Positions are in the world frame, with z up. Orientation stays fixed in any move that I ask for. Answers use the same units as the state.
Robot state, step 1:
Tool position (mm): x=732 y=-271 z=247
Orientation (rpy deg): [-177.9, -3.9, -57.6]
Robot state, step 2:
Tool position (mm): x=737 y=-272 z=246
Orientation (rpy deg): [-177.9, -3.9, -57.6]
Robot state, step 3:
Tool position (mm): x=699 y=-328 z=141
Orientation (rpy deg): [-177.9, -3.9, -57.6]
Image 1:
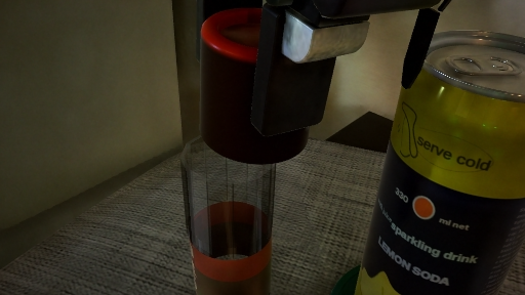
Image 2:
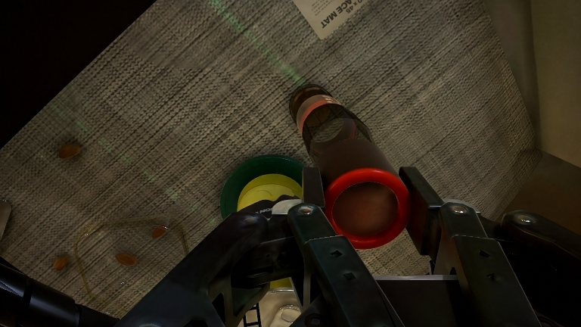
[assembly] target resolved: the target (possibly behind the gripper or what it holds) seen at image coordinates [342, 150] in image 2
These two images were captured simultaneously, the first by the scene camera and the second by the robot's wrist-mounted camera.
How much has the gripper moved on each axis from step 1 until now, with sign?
x=-33 y=-57 z=-106
